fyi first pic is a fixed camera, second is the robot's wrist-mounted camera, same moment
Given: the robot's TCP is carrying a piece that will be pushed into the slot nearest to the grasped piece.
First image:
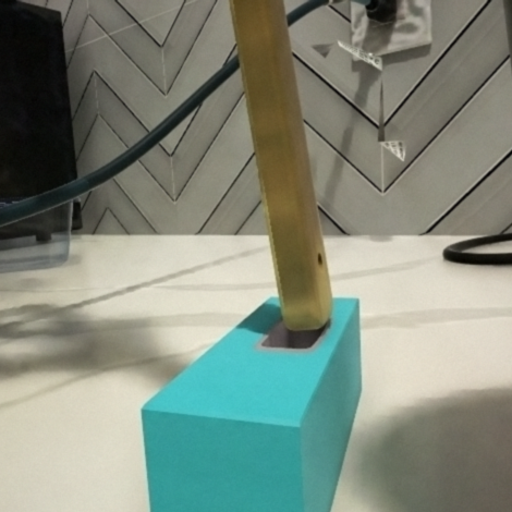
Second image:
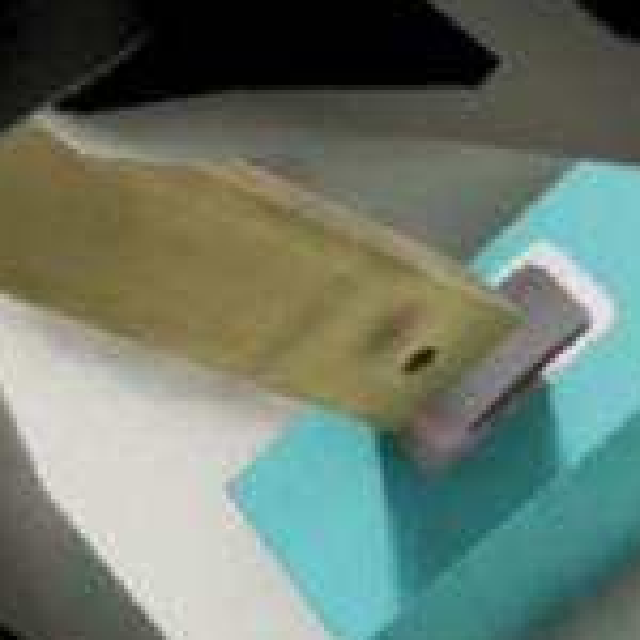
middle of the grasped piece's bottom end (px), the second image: (442, 354)
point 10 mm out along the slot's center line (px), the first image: (295, 290)
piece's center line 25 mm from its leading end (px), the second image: (356, 318)
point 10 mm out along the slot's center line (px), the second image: (447, 333)

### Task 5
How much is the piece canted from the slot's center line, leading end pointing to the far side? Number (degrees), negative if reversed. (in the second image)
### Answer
6

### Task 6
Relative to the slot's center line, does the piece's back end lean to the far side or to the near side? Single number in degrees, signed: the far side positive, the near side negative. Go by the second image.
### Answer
-6
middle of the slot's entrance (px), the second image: (485, 355)
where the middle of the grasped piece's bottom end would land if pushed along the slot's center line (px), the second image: (446, 357)
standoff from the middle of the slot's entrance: 1.3 mm

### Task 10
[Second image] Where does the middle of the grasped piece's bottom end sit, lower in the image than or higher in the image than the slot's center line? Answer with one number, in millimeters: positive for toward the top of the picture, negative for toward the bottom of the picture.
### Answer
-2.6

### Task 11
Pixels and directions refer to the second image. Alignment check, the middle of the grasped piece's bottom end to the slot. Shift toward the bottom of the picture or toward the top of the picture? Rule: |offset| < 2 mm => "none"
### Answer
up

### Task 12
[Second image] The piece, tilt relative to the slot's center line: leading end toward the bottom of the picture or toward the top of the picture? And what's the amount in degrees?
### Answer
3 deg up

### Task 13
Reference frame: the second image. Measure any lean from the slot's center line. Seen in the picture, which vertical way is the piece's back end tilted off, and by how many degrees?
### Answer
Down, 3°
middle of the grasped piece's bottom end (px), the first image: (312, 322)
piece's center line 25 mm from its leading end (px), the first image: (296, 219)

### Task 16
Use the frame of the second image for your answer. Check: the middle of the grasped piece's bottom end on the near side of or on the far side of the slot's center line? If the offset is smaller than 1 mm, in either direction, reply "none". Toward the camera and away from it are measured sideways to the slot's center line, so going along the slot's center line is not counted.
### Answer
far side

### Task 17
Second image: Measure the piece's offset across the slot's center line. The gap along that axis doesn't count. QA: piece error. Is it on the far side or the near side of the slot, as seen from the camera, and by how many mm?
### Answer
Far side, 3.9 mm
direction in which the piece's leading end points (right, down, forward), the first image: [0.17, 0.98, 0.08]
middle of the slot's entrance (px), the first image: (297, 331)

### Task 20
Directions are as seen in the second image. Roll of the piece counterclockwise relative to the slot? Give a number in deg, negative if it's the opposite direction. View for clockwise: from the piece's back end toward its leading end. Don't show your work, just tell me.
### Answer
0
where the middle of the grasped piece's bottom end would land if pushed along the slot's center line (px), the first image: (313, 327)

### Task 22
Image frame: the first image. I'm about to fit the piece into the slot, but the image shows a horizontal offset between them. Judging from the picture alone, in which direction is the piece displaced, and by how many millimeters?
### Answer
Right, 3.6 mm.

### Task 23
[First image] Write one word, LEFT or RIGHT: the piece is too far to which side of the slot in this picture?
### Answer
RIGHT
